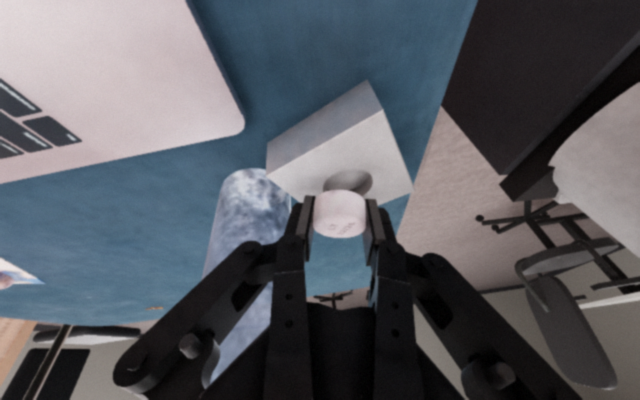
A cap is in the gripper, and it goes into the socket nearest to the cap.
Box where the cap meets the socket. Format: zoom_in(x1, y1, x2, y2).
zoom_in(250, 100, 400, 250)
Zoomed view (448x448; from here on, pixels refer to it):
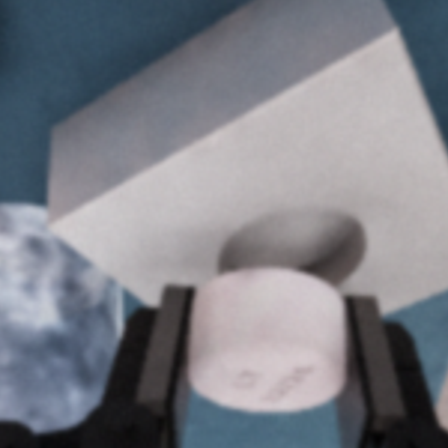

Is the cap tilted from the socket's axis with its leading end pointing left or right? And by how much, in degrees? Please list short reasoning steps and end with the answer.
Leading end at (267, 309)
10 mm back along its center line: (266, 351)
If it were straight, that would be at (275, 348)
The difference has a component of 9.5 px left
At about 4.87 px/mm, that's 9.5 / 4.87 = 2.0 mm
Its tail end leans asin(2.0 / 10) = 12° that way, so its leading end points right
Answer: 12 degrees right

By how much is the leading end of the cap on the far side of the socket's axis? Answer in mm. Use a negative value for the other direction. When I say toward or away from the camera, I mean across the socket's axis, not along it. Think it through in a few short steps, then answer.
Leading end at (267, 309), socket at (291, 259)
Gap along the axis ≈ 15.7 mm
Pushed straight in, it lands at (256, 254)
Its miss has a component of 13.1 px toward the camera
Scale that way ≈ 2.72 px/mm
Offset = 13.1 / 2.72 = 4.8 mm
Answer: -4.8

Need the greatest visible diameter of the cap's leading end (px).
151

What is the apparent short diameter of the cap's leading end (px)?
77

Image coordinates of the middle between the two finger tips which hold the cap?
(265, 340)

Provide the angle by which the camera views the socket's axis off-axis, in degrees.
52

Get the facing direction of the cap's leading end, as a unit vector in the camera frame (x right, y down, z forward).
[0.07, -0.85, 0.52]

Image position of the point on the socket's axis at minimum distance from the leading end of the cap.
(305, 313)
